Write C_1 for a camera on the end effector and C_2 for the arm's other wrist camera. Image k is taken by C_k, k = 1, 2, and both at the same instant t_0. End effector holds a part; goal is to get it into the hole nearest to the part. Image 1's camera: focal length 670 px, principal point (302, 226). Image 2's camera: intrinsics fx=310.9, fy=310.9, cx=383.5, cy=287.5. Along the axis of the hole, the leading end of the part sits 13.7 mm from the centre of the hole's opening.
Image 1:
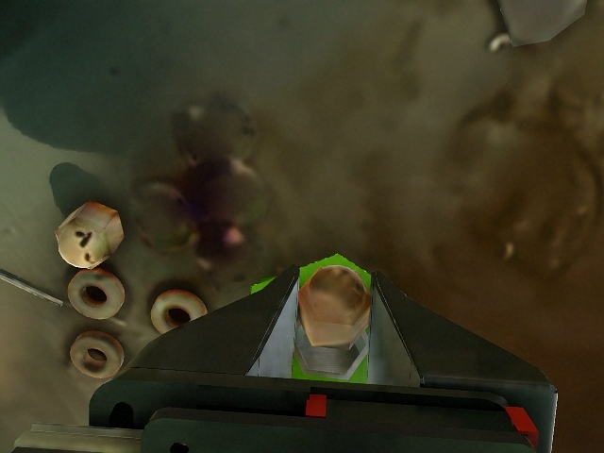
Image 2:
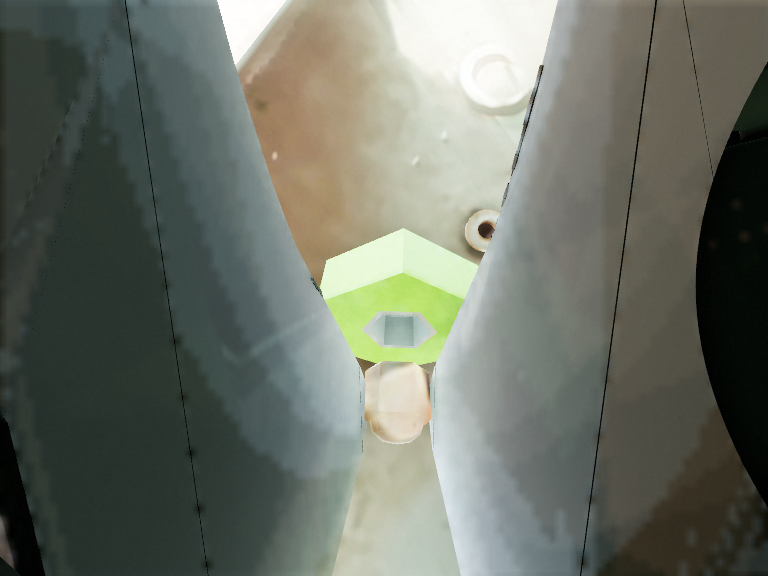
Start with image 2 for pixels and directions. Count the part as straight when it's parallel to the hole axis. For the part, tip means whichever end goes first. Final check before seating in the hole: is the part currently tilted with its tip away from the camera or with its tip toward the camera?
It is tilted with its tip 8° toward the camera.

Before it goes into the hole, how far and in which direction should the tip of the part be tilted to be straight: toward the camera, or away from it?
8° away from the camera

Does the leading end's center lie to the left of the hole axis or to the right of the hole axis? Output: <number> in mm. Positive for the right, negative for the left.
0

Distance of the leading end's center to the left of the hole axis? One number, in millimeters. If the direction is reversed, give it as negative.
0

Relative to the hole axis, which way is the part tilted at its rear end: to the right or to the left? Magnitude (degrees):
0°
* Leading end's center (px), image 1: (332, 322)
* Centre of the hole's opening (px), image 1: (329, 340)
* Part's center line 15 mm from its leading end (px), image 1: (336, 292)
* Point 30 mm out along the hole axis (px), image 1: (335, 297)
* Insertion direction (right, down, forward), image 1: [-0.02, 0.51, 0.86]
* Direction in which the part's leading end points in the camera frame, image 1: [-0.02, 0.63, 0.78]
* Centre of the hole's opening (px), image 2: (399, 331)
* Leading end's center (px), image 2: (397, 369)
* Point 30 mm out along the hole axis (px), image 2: (396, 425)
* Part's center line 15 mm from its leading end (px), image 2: (396, 422)
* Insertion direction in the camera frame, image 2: [0.05, -0.76, 0.65]
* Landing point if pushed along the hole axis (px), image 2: (398, 330)
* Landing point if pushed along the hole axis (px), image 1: (330, 341)
